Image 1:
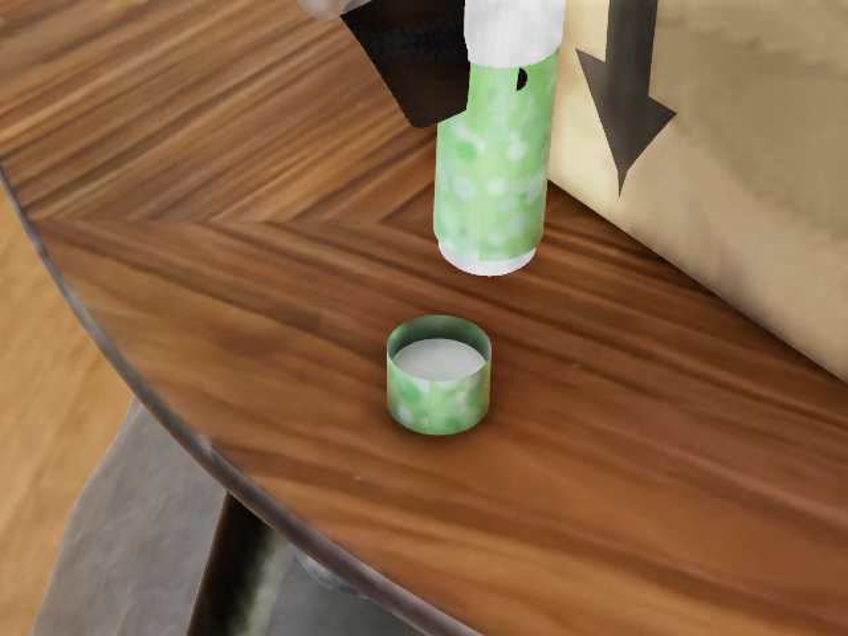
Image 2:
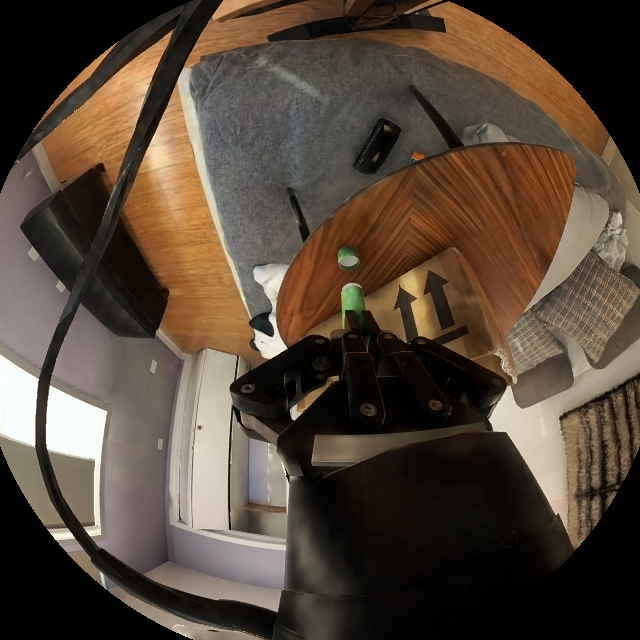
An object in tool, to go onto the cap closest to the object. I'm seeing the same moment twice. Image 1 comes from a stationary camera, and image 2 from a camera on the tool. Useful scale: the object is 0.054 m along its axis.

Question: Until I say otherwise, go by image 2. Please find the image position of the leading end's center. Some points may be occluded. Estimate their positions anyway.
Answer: (351, 288)

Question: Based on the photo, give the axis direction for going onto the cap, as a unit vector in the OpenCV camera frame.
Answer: [-0.01, -0.84, 0.54]

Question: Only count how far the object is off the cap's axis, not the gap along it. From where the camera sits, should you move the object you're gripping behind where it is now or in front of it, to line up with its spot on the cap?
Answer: In front

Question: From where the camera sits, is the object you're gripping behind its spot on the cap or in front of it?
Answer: Behind

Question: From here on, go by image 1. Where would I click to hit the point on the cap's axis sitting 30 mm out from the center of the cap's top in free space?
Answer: (442, 232)

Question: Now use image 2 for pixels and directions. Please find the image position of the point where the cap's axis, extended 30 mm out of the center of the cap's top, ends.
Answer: (351, 285)

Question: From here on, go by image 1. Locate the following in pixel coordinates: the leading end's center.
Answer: (486, 249)

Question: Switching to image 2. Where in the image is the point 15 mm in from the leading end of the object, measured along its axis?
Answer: (353, 303)

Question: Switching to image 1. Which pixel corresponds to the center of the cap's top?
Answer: (439, 367)

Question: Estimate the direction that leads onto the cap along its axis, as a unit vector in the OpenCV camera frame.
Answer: [-0.01, 0.77, 0.64]

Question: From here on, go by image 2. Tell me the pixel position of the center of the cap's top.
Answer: (348, 259)

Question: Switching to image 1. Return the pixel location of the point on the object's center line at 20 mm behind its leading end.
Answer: (492, 152)

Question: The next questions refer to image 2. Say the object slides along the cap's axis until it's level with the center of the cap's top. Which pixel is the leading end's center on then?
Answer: (349, 265)

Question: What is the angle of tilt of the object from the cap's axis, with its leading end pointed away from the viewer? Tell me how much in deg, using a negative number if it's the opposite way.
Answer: -0.7

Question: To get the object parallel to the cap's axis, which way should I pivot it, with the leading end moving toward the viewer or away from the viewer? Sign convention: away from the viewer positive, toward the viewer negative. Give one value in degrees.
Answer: 0.7

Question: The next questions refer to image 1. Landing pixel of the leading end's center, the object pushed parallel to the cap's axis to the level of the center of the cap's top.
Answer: (482, 368)
